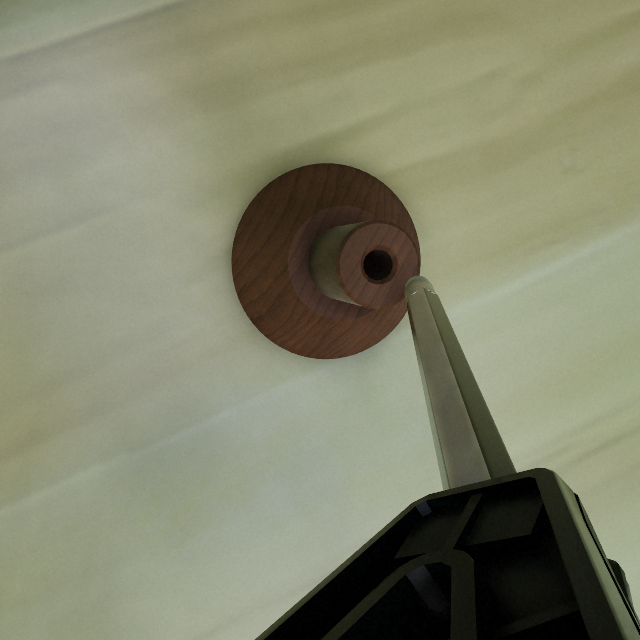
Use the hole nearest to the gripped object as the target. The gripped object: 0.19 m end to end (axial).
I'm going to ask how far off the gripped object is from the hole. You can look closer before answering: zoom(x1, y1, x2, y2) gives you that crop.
zoom(320, 180, 540, 400)
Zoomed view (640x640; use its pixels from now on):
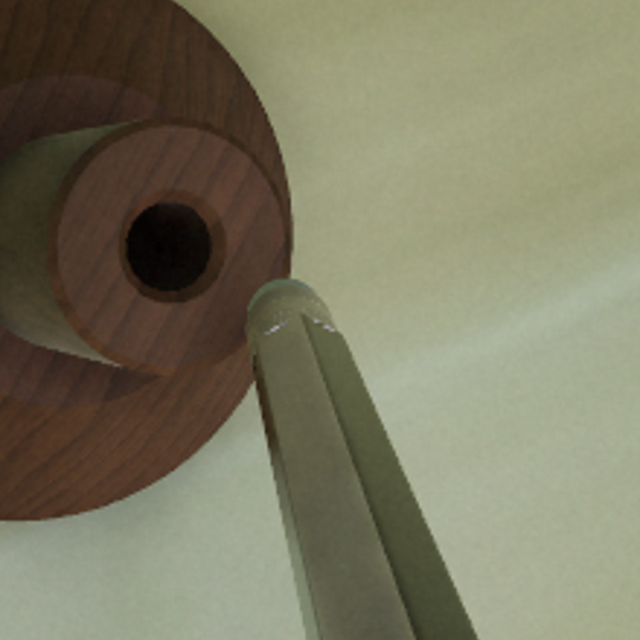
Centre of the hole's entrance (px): (172, 246)
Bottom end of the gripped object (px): (284, 312)
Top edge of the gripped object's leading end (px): (288, 275)
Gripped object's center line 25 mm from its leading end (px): (304, 377)
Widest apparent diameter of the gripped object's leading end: 76 px
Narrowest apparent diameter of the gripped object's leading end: 72 px
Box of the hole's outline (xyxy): [123, 195, 220, 297]
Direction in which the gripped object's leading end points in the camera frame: [0.09, -0.25, 0.96]
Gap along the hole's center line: 21 mm
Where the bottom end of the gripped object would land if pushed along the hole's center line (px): (203, 302)

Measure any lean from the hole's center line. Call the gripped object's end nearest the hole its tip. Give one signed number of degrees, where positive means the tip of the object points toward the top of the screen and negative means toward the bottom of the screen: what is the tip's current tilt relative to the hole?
10

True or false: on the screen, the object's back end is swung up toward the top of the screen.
False

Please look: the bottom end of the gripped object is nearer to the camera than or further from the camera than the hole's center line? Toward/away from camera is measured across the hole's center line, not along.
Further

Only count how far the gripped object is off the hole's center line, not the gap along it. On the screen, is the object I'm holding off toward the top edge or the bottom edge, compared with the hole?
bottom

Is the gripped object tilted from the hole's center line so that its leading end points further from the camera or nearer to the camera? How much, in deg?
18° further
